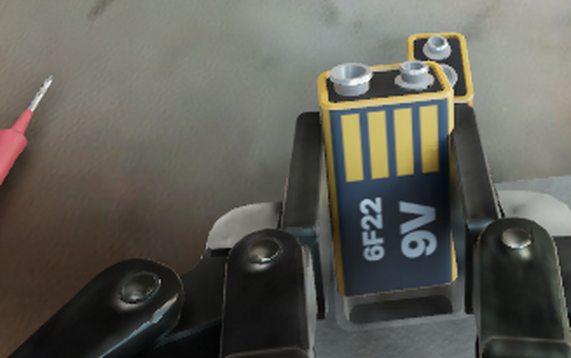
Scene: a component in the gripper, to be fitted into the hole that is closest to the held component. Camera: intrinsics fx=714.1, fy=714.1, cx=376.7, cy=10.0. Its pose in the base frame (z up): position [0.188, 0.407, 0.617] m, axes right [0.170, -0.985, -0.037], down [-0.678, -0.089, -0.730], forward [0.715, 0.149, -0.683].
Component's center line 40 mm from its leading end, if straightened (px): (388, 159)
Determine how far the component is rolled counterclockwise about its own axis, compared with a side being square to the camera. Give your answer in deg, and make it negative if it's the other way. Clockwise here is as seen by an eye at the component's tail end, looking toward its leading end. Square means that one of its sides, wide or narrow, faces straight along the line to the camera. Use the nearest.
6
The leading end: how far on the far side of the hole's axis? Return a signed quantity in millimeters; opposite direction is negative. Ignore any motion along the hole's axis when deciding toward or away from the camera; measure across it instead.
0
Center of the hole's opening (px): (401, 280)
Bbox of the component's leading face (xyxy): [332, 234, 460, 301]
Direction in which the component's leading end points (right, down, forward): [0.05, 0.94, 0.34]
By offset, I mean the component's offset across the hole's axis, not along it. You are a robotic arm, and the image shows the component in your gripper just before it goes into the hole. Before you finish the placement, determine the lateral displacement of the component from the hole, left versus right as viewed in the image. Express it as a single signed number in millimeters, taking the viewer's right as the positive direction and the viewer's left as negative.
-2 mm
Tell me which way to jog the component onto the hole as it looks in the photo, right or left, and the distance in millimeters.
Right, 2 millimeters
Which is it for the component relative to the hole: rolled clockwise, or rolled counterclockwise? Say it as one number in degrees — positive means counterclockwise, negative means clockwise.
2
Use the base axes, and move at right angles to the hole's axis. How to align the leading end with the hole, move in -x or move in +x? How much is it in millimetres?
0 mm
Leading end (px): (393, 265)
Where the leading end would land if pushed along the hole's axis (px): (394, 280)
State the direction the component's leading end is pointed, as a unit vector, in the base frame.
[-0.38, -0.09, -0.92]
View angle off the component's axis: 50°
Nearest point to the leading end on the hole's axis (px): (401, 265)
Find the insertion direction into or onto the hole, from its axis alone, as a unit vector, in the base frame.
[0.00, 0.00, -1.00]
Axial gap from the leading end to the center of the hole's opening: 7 mm
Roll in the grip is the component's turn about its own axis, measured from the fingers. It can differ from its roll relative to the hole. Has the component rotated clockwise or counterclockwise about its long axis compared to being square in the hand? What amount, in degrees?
Counterclockwise, 7°
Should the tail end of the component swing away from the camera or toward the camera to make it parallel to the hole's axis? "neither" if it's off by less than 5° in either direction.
Toward
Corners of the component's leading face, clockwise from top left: (332, 248), (443, 234), (460, 284), (337, 301)
